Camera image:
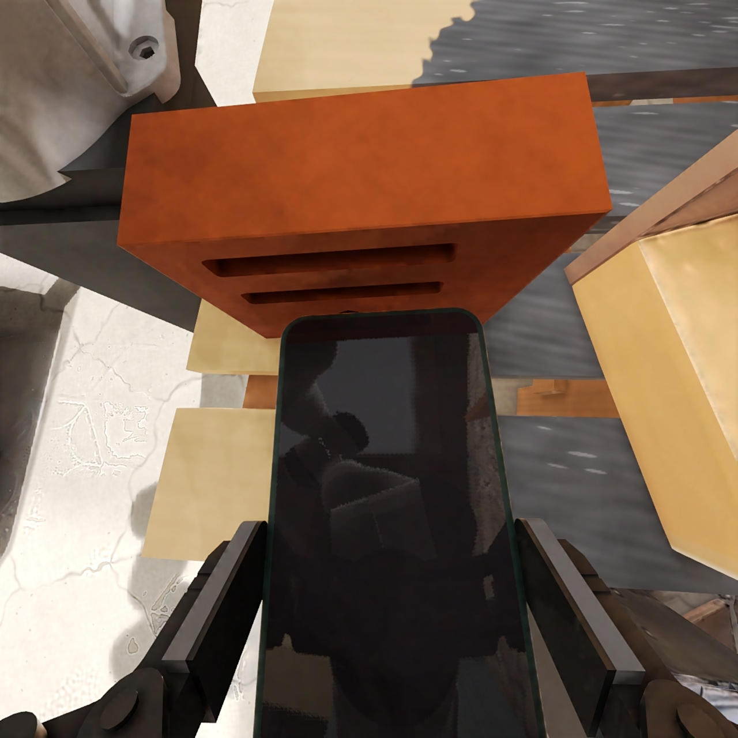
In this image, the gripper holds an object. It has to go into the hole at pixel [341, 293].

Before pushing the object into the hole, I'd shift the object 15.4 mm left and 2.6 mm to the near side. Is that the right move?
Not yet. Tilt the object's tail end 7° to the far side, pivoting on its leading end. Then make that move, and slide it straight in.
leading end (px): (379, 314)
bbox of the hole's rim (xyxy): [238, 280, 445, 304]
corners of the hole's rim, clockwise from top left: (238, 293), (445, 280), (439, 293), (251, 304)
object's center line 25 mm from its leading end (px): (382, 372)
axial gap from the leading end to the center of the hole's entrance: 8.9 mm
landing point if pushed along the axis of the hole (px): (378, 295)
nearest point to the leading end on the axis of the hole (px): (342, 313)
